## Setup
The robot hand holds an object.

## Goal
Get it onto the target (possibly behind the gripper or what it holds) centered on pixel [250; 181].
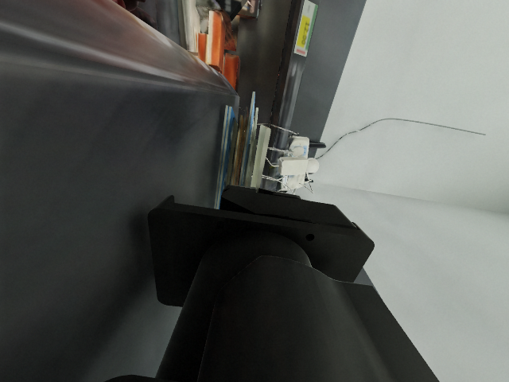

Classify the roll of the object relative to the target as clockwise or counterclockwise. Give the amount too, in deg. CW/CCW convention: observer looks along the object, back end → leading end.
Counterclockwise, 17.3 degrees
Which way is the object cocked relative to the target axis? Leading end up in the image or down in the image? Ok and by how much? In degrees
Down, 0.3 degrees
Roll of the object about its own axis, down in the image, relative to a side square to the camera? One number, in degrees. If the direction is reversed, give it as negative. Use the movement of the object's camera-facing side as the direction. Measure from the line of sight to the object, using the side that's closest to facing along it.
16.1
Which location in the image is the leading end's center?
(254, 171)
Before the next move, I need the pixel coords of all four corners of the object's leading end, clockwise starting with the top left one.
(260, 124), (266, 127), (245, 248), (250, 187)
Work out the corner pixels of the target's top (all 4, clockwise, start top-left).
(258, 139), (244, 226), (246, 204), (254, 154)
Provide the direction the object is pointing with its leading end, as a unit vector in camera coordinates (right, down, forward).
[-0.99, -0.15, -0.05]
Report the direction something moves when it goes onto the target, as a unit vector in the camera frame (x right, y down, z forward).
[-0.99, -0.15, -0.04]
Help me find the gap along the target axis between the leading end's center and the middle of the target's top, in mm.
4 mm
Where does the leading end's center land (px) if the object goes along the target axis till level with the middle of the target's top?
(252, 170)
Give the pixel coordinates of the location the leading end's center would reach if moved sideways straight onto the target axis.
(253, 181)
